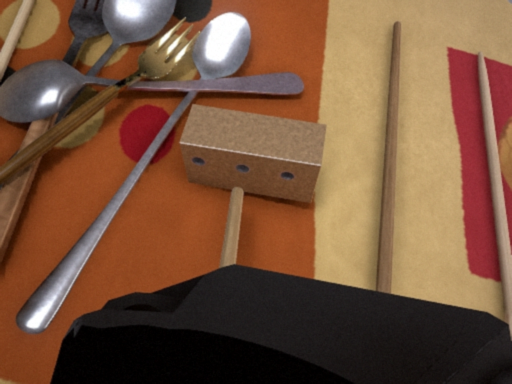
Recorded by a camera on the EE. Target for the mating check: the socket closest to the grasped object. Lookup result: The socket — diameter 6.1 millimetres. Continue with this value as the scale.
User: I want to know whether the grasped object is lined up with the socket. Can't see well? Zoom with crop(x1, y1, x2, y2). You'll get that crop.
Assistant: crop(160, 130, 300, 270)
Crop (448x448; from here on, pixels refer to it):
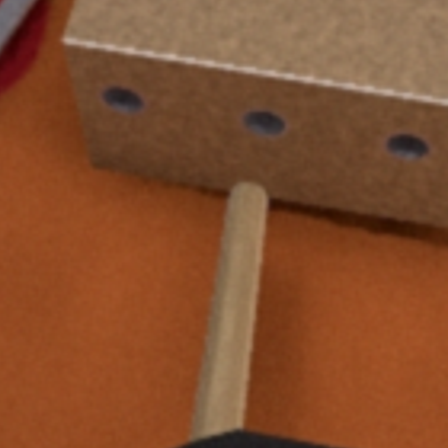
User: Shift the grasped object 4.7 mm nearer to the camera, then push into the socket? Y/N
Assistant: No. That move goes the wrong way. Swing the grasped object's tail end 4 degrees to the left and 17 degrees further from the camera, pivoting on its leading end. Move the grasped object 4.7 mm further from the camera. Then guide it straight in.
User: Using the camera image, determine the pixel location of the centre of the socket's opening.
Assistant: [264, 123]
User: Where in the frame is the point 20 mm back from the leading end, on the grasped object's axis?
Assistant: [234, 303]
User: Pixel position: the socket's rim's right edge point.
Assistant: [285, 128]
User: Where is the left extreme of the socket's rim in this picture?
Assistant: [243, 118]
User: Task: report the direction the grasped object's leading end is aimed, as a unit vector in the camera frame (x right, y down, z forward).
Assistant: [0.06, -0.69, 0.72]
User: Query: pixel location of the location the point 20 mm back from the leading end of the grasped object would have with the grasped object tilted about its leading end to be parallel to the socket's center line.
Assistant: [217, 325]
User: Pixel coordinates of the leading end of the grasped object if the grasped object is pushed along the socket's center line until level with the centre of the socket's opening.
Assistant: [269, 106]
